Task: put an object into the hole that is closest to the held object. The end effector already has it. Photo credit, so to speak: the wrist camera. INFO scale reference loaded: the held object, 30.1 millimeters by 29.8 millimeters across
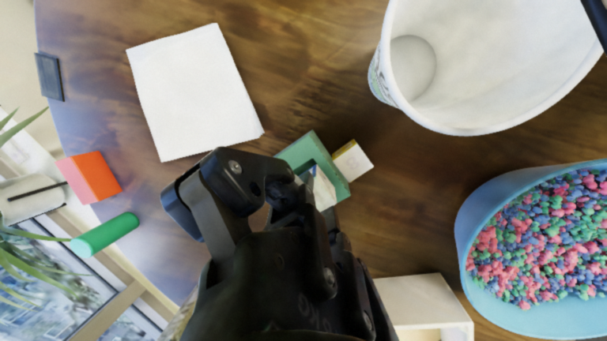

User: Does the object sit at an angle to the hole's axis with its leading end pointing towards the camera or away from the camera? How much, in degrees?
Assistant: Towards, 1 degree

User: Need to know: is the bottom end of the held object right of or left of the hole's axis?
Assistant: Right
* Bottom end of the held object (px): (313, 183)
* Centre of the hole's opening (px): (308, 181)
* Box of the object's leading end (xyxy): [291, 163, 335, 202]
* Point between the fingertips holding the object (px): (312, 195)

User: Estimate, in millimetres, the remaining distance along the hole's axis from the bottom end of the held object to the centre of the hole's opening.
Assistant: Hard to tell from this far: roughly 0 to 16 mm. A closer look would settle it.
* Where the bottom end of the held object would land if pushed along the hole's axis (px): (313, 182)
